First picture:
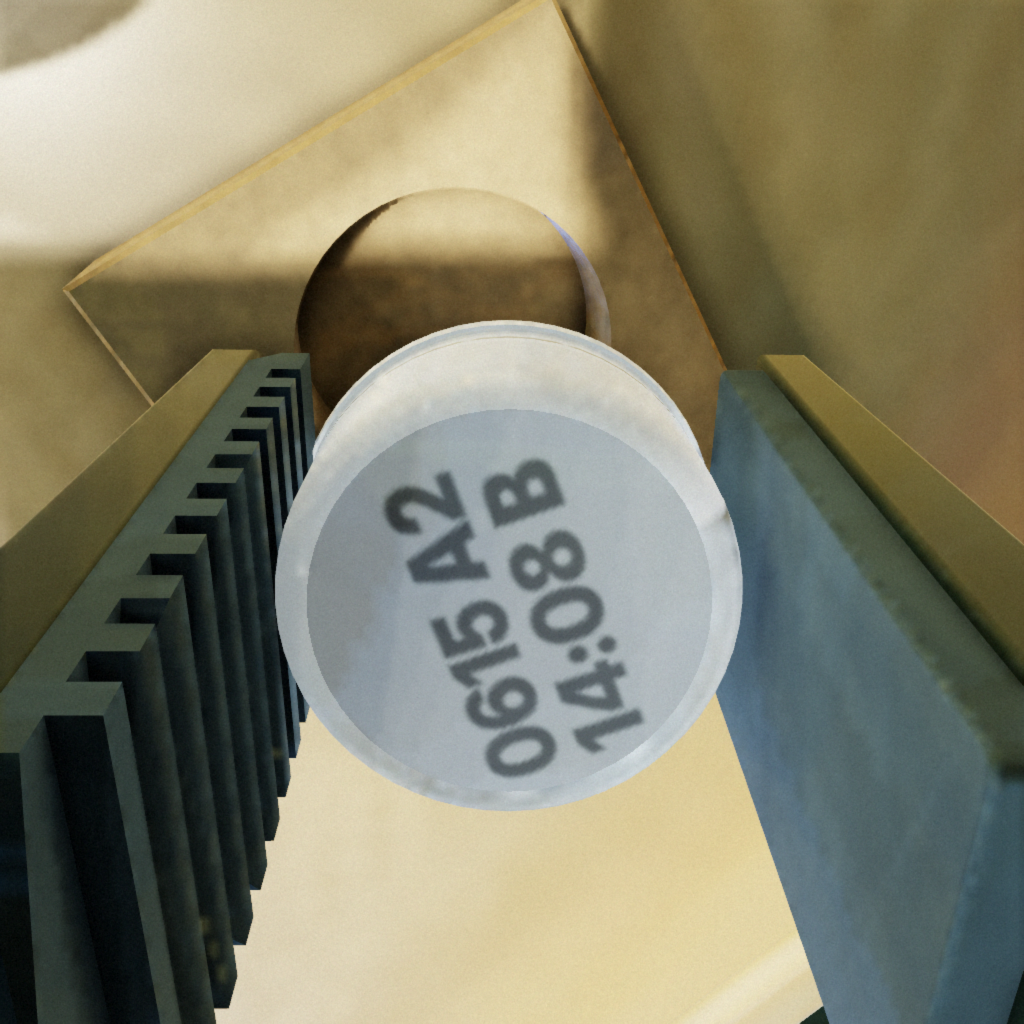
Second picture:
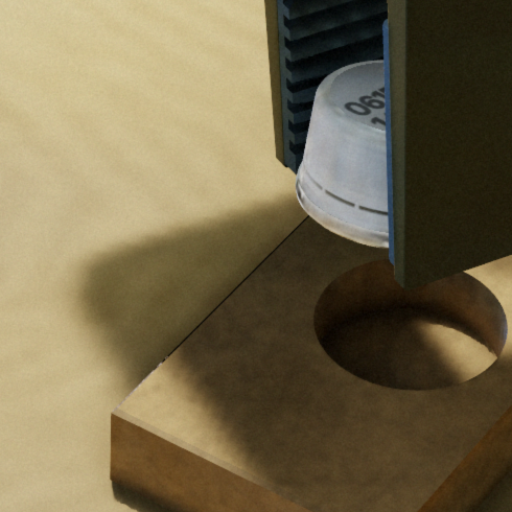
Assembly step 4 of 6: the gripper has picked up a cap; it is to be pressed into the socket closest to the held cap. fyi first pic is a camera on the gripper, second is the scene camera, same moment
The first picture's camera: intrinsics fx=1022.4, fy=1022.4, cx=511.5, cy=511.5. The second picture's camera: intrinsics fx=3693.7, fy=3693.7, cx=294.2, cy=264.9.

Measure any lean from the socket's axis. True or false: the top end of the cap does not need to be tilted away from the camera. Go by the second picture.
True
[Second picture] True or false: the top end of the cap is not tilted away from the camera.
False
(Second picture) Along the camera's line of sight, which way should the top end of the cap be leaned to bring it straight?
Toward the camera
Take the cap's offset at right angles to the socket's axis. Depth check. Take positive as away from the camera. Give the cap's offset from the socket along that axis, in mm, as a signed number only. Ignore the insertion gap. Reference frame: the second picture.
-4
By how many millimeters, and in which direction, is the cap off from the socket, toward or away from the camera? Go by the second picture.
4 mm toward the camera
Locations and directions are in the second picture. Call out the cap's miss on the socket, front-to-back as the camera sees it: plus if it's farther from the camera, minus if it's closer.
-4 mm
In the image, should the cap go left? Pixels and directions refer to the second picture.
No
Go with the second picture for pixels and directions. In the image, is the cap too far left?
Yes
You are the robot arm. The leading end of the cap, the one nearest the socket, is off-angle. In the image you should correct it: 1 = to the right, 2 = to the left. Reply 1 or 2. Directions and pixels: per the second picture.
1
